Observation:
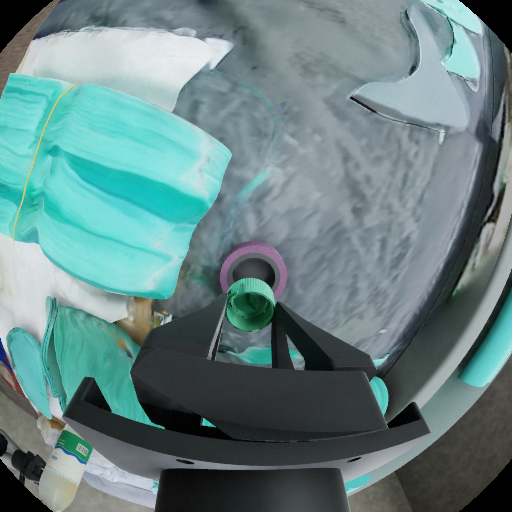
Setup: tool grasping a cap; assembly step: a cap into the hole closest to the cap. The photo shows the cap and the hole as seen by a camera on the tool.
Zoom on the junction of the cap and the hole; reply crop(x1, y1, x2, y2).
crop(190, 220, 300, 330)
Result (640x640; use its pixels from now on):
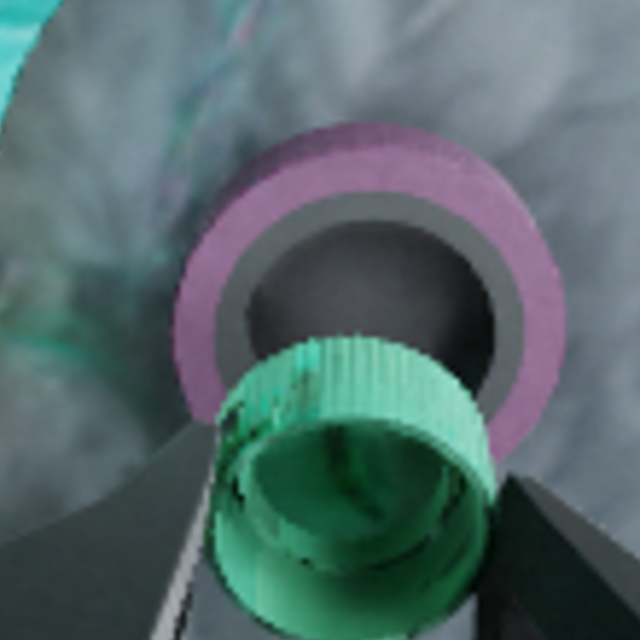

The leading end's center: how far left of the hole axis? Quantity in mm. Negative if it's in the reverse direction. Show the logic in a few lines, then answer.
Leading end at (348, 453), hole at (370, 340)
Gap along the axis ≈ 27.8 mm
Pushed straight in, it lands at (339, 355)
Its miss has a component of 31.9 px left
Scale that way ≈ 7.47 px/mm
Offset = 31.9 / 7.47 = 4.3 mm
Answer: +4.3

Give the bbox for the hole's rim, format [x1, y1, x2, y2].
[243, 220, 496, 452]

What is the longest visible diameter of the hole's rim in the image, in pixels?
254 px

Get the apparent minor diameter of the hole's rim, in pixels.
231 px

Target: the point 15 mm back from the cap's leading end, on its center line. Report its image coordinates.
(350, 529)

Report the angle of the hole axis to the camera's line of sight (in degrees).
24 degrees

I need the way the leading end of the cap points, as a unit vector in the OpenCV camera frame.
[-0.04, -0.37, 0.93]

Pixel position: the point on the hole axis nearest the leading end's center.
(384, 437)

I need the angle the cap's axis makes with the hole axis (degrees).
4 degrees
